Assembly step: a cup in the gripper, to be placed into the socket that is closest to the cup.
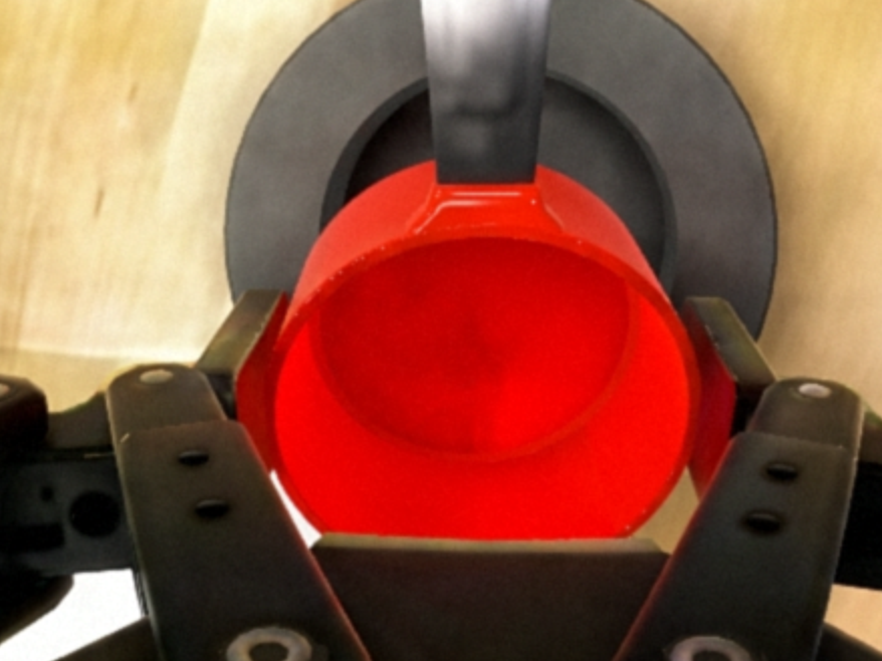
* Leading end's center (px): (474, 322)
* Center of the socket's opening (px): (496, 243)
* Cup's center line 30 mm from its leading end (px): (483, 423)
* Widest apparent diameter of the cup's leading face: 351 px
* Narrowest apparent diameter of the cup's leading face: 310 px
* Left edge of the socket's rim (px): (318, 242)
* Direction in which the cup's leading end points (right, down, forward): [-0.01, -0.43, 0.90]
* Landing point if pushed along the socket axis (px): (479, 311)
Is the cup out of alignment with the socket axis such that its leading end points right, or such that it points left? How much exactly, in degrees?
Left, 6.6 degrees
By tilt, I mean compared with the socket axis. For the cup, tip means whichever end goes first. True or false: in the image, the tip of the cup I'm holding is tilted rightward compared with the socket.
False
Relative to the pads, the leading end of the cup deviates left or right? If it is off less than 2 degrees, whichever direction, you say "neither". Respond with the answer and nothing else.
Left
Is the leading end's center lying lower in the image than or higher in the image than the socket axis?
Lower
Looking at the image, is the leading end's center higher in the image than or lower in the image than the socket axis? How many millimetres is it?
Lower, 12.1 mm
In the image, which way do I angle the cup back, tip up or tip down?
Tip down
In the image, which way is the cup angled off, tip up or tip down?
Tip up
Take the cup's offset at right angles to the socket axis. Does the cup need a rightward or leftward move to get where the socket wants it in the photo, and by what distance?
Rightward, 3.0 mm
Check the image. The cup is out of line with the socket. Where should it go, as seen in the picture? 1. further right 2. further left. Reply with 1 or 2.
1
